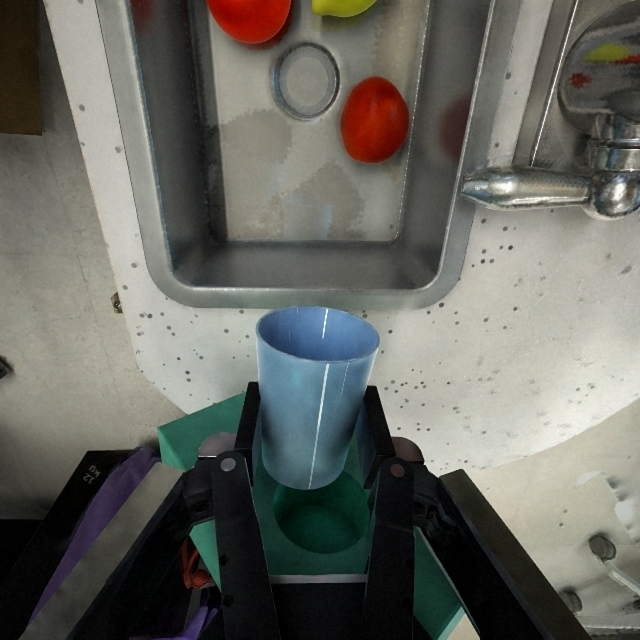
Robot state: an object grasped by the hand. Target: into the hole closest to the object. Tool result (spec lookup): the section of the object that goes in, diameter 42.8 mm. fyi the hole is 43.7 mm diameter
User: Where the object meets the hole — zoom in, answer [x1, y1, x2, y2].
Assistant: [70, 320, 390, 640]
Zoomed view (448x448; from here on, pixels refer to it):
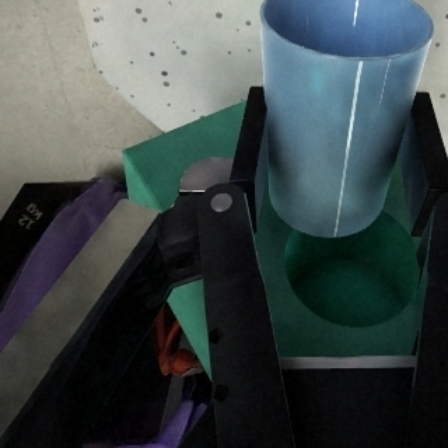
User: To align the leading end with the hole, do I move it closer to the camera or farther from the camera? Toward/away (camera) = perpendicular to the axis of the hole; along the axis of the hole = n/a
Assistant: Closer
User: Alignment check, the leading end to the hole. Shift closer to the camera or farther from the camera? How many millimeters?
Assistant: Closer, 12.5 mm
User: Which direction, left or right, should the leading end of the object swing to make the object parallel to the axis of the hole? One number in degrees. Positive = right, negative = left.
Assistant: -1
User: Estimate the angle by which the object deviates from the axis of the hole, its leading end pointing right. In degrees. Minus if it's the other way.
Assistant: 1
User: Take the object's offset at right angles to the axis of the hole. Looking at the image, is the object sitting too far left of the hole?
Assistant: Yes
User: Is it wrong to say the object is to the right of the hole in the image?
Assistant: Yes
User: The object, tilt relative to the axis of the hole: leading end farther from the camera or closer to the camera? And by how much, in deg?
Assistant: Closer, 4 degrees
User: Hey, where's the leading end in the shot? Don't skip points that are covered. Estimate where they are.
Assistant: [327, 191]
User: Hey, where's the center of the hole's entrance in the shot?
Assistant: [352, 257]
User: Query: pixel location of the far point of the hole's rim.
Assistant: [359, 202]
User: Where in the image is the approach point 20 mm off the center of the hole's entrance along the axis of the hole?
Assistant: [360, 215]
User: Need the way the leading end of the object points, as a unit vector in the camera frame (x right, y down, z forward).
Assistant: [-0.11, 0.90, 0.41]
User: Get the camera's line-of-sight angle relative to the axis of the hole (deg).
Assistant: 36 degrees
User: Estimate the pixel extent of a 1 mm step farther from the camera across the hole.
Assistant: 2.8
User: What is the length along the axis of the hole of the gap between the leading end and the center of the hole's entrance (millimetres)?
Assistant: 13.4 mm
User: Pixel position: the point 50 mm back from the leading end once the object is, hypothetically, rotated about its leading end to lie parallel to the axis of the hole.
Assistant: [342, 69]
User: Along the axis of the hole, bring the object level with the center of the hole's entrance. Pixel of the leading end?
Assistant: [323, 219]
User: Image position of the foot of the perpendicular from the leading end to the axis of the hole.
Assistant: [357, 229]
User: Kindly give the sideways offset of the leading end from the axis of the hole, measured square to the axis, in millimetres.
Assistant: 17.0 mm
